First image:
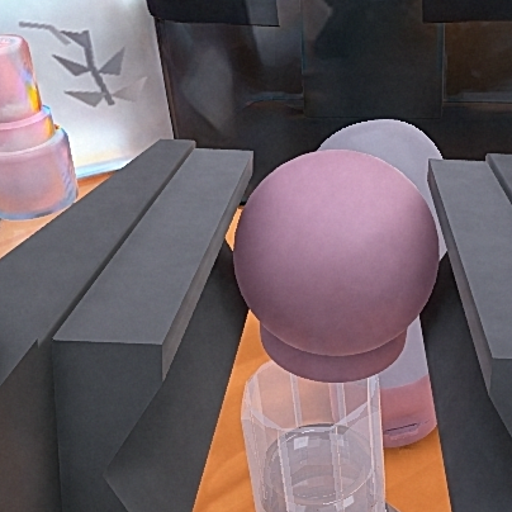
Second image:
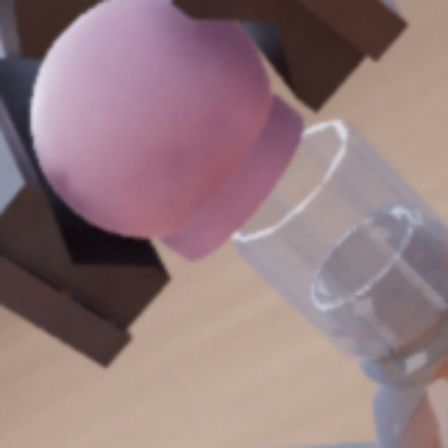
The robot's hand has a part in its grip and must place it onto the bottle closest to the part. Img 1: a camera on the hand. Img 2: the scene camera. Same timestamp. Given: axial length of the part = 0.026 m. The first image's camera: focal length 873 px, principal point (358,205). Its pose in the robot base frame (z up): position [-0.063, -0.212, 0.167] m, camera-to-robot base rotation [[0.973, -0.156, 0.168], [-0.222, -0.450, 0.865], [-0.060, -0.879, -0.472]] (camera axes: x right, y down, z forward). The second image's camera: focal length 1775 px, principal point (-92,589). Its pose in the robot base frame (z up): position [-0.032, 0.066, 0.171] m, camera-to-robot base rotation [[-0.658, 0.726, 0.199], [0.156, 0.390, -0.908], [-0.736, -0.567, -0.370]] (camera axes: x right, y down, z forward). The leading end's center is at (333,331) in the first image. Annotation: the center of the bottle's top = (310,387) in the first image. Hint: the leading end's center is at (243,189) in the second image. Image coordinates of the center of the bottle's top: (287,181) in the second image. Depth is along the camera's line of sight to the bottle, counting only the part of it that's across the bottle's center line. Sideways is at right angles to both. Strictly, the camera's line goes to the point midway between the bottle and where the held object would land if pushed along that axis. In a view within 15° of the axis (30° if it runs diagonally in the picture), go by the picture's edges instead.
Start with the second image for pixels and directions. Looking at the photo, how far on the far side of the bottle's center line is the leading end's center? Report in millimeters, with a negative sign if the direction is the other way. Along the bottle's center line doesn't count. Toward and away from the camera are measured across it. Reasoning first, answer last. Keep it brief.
The second image: leading end at (243,189), bottle at (287,181)
The first image: leading end at (333,331), bottle at (310,387)
Let g be the gap along the axis, d the offset away from the second image's camera, and s the offset downward in the second image
s ≈ 3.8 mm
In the second image it looks 2.8 mm out along the axis: 0.93 g + 0.38 d = 2.8
In the first image it looks 6.7 mm out along the axis: 0.77 g - 0.64 d = 6.7
Solving: g = 4.9 mm, d = -4.6 mm
Answer: -4.6
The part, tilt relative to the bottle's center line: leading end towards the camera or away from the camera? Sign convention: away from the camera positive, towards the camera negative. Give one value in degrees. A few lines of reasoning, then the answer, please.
If it were straight, the part would be seen about 69° from end-on
It's seen about 74° from end-on
Its back end leans 74 - 69 = 5° away from the camera, so its leading end points towards the camera
Answer: -5
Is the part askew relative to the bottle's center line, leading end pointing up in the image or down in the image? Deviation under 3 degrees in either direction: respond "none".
Up
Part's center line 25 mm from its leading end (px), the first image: (340,168)
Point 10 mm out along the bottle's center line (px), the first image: (303,324)
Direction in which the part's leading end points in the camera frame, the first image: [-0.05, 0.84, 0.54]
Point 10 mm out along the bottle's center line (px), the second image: (226,121)
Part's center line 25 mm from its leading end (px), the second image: (62,46)
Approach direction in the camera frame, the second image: [0.74, 0.57, 0.37]
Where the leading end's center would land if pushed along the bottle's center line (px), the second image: (273,218)
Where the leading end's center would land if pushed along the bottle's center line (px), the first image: (336,361)
